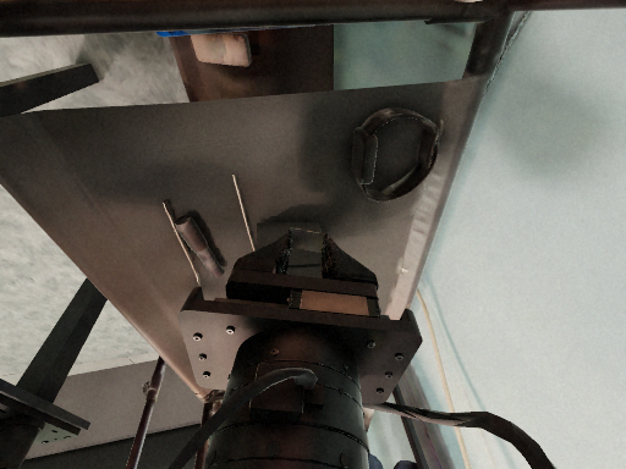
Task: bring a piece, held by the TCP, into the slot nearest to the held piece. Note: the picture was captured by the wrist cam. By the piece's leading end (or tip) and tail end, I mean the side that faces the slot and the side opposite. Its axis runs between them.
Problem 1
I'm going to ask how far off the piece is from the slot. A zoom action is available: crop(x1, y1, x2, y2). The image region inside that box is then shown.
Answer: crop(250, 190, 380, 320)
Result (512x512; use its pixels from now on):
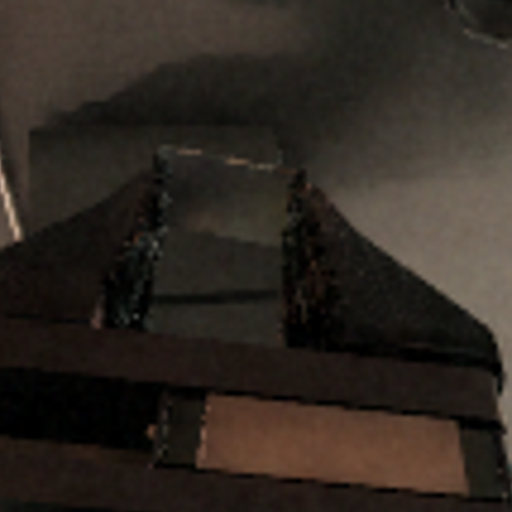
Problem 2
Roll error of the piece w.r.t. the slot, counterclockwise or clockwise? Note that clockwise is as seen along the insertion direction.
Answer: clockwise
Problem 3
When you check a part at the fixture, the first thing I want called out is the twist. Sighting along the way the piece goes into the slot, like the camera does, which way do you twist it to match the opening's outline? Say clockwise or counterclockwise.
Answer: counterclockwise
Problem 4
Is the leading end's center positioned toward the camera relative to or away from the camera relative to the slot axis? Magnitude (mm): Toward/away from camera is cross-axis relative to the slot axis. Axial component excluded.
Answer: 0 mm
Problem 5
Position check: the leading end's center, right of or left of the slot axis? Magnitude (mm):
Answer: 0 mm
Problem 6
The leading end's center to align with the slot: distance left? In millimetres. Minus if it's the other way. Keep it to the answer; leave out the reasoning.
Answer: 0
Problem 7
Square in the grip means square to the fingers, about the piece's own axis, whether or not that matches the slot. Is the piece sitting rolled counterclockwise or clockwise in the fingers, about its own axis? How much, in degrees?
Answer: clockwise, 7°
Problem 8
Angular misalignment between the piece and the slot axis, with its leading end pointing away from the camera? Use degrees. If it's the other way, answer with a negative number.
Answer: 0
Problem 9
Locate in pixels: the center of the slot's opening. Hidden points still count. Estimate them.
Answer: (216, 298)
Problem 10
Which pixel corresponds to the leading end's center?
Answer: (222, 235)
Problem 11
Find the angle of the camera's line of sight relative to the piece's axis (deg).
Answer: 48°
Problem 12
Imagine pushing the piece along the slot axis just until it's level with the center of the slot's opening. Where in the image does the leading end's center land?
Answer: (214, 299)
